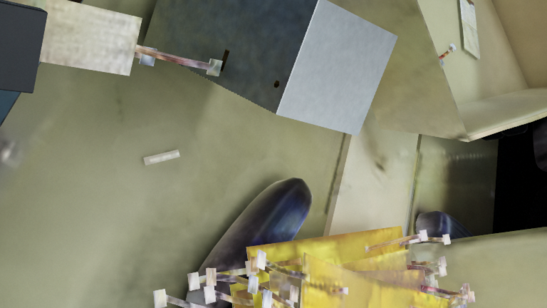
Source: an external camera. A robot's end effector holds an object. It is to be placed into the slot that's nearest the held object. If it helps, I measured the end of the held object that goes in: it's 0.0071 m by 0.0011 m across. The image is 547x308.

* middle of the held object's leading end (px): (220,68)
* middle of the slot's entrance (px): (224,60)
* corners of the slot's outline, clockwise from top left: (225,49), (229,51), (222,71), (218,69)
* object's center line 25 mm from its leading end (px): (171,58)
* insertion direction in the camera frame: [0.72, 0.14, 0.68]
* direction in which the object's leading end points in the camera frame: [0.74, 0.07, 0.67]

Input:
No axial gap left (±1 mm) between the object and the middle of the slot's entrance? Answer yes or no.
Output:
yes
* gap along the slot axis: 1 mm
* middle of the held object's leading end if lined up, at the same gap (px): (222,60)
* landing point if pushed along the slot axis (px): (221,69)

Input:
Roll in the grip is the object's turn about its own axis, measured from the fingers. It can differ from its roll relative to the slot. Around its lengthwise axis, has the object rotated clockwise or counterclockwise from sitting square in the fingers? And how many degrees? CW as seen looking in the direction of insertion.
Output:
0 degrees

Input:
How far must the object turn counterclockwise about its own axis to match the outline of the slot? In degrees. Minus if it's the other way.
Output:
0

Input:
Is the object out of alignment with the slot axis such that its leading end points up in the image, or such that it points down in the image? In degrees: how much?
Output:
4 degrees up

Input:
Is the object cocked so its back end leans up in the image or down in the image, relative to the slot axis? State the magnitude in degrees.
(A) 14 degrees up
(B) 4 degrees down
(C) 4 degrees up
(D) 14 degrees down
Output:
B
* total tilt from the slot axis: 4 degrees
